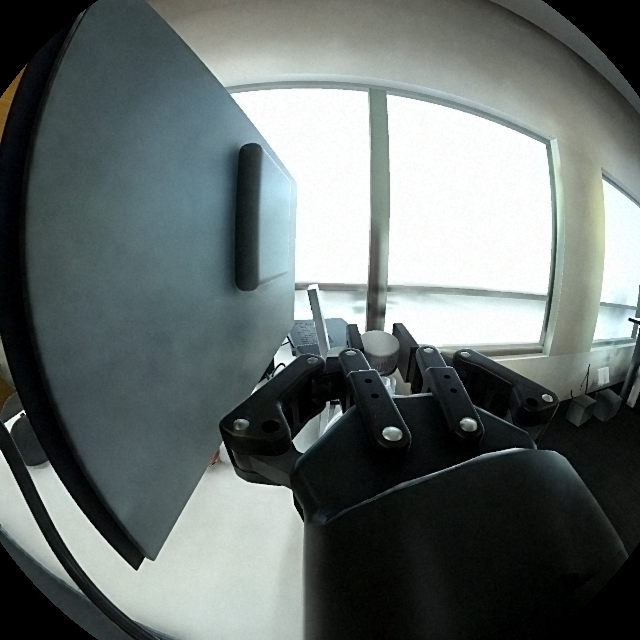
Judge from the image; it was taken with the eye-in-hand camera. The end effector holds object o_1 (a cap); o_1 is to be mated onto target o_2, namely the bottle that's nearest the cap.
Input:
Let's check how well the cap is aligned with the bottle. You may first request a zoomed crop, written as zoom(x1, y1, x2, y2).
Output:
zoom(330, 320, 430, 420)
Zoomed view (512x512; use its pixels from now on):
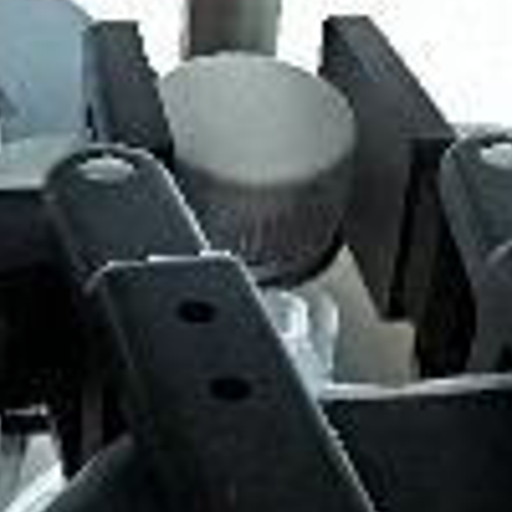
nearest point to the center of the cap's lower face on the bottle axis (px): [233, 235]
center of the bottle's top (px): [225, 310]
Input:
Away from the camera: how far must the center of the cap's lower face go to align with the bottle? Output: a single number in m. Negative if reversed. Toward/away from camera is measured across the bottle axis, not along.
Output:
-0.0049
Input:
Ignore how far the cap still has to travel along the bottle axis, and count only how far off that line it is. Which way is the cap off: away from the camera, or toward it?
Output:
away
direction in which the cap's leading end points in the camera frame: [0.01, 0.85, 0.53]
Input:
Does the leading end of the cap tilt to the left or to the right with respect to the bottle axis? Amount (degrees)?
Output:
left, 2 deg
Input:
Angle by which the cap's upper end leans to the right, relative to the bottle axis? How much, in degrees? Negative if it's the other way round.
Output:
2
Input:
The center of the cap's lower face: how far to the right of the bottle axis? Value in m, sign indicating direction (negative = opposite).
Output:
0.0001
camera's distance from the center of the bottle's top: 16.9 cm
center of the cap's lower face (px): [235, 219]
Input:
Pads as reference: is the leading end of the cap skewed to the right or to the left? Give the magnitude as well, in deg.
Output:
0 deg
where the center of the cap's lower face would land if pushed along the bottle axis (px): [227, 292]
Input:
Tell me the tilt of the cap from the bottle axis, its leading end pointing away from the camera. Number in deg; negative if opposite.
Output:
18
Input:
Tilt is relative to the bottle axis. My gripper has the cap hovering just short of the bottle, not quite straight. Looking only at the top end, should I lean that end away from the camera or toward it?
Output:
Away from the camera.
